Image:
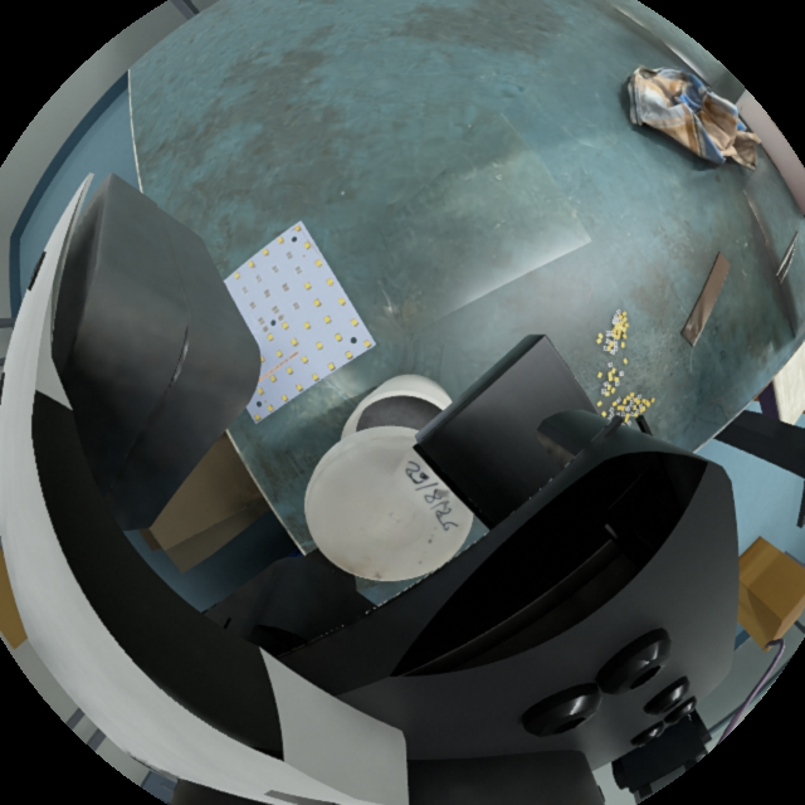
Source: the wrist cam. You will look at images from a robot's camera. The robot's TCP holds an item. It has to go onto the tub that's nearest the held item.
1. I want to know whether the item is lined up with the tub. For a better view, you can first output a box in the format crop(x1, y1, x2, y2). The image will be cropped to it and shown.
crop(210, 290, 530, 610)
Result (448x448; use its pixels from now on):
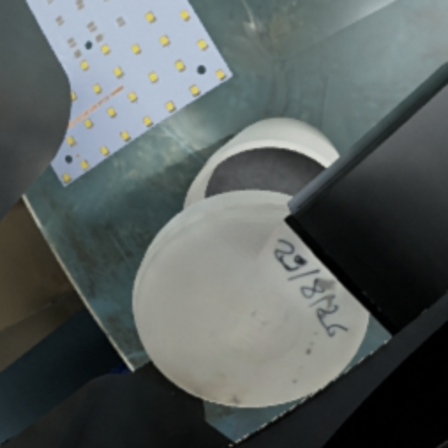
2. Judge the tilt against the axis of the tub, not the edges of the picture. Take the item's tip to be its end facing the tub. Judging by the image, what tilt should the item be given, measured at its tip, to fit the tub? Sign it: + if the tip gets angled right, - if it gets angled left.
9°
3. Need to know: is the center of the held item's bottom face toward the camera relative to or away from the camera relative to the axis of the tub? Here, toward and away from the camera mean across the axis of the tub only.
Away
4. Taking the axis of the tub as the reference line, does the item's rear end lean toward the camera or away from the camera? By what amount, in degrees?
2° away
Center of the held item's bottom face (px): (251, 294)
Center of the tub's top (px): (270, 230)
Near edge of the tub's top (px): (290, 141)
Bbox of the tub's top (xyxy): [182, 140, 361, 309]
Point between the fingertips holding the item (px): (256, 307)
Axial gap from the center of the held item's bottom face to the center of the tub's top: 11.6 mm
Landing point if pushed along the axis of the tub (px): (255, 277)
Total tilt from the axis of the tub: 9°
